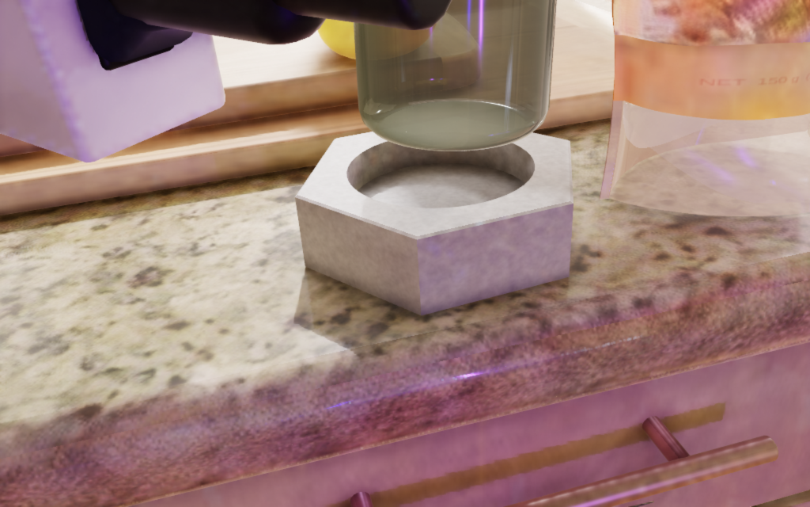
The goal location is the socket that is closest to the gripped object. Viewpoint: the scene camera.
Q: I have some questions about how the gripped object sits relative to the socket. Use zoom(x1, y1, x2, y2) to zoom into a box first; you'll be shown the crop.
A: zoom(330, 0, 730, 400)
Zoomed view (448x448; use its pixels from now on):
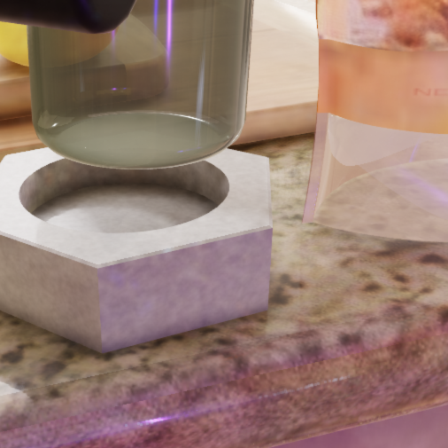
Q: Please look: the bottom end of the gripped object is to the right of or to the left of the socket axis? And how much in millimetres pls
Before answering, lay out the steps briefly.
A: Lower end at [138, 138], socket at [123, 186]
Gap along the axis ≈ 16.9 mm
Pushed straight in, it lands at [139, 186]
Its miss has a component of 16.0 px to the right
Scale that way ≈ 2.95 px/mm
Offset = 16.0 / 2.95 = 5.4 mm
Final answer: Right, 5.4 mm
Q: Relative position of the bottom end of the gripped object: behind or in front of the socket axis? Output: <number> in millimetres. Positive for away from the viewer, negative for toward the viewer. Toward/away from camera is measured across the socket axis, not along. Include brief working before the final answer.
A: Lower end at [138, 138], socket at [123, 186]
Gap along the axis ≈ 16.9 mm
Pushed straight in, it lands at [139, 186]
Its miss has a component of 1.1 px toward the viewer
Scale that way ≈ 1.18 px/mm
Offset = 1.1 / 1.18 = 0.9 mm
Final answer: -0.9
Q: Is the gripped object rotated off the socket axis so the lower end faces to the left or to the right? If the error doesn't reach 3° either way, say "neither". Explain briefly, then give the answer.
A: Lower end at [138, 138]
30 mm back along its center line: [138, 46]
If it were straight, that would be at [135, 46]
The difference has a component of 3.0 px to the right
At about 3.23 px/mm, that's 3.0 / 3.23 = 0.9 mm
Its upper end leans asin(0.9 / 30) = 2° that way, so its lower end points to the left
Final answer: neither
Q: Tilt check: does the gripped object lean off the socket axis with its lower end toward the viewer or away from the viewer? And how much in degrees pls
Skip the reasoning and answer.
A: Toward, 1°
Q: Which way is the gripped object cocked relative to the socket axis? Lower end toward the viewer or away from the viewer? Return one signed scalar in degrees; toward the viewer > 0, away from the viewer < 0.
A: 1
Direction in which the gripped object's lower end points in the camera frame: [0.03, 0.87, 0.48]
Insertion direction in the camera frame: [0.06, 0.86, 0.50]
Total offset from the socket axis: 5.5 mm
